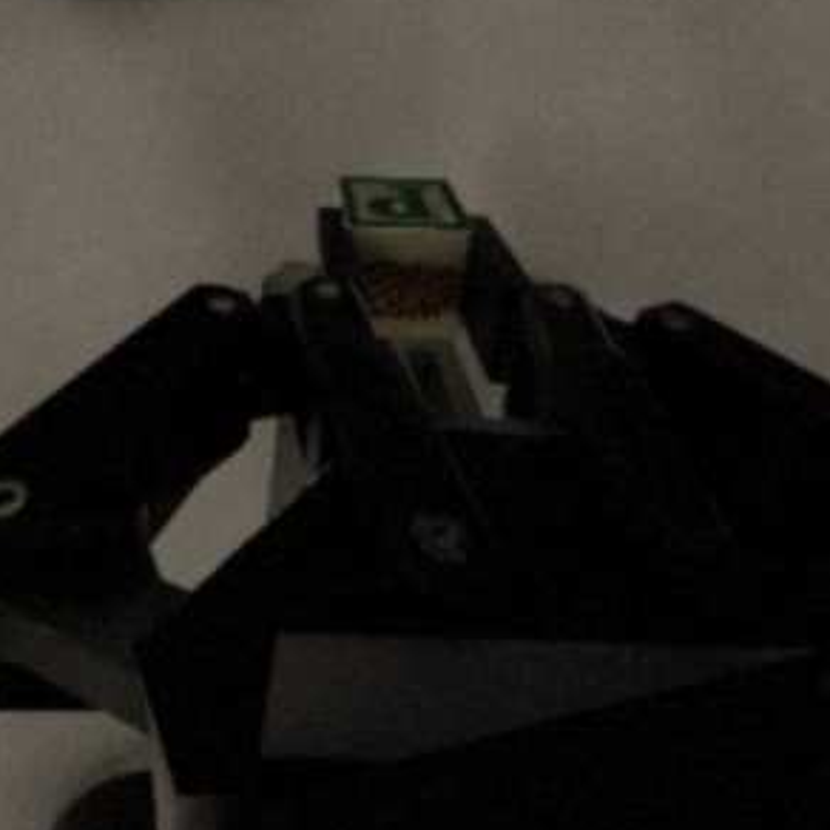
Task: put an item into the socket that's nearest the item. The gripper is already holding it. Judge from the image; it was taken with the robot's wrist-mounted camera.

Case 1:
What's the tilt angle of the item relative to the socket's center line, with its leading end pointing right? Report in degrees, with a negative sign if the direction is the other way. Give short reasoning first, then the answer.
Leading end at (389, 305)
20 mm back along its center line: (397, 235)
If it were straight, that would be at (399, 232)
The difference has a component of 1.6 px left
At about 4.11 px/mm, that's 1.6 / 4.11 = 0.4 mm
Its rear end leans asin(0.4 / 20) = 1° that way, so its leading end points right
So: 1
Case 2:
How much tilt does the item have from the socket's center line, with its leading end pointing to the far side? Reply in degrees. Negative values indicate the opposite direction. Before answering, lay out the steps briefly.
Leading end at (389, 305)
20 mm back along its center line: (397, 235)
If it were straight, that would be at (399, 232)
The difference has a component of 2.9 px to the near side
At about 1.42 px/mm, that's 2.9 / 1.42 = 2.0 mm
Its rear end leans asin(2.0 / 20) = 6° that way, so its leading end points to the far side
So: 6
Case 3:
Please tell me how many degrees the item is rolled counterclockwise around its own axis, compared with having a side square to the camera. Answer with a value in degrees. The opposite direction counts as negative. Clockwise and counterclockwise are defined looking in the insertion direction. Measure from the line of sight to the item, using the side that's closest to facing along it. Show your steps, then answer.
Across its leading end, its midline runs from (332, 304) to (446, 307)
Square to the camera, that would run from (332, 298) to (448, 313)
So it's rolled about 11° counterclockwise
So: 11
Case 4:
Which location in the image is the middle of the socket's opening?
(381, 379)
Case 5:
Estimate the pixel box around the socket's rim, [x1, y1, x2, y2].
[316, 342, 458, 422]
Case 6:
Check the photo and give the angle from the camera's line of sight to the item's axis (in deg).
58 degrees
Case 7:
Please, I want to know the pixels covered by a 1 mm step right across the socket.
3.8
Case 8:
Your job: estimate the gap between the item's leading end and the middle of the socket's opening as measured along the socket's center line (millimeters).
20.9 mm
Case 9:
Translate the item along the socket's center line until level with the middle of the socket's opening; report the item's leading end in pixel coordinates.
(380, 377)
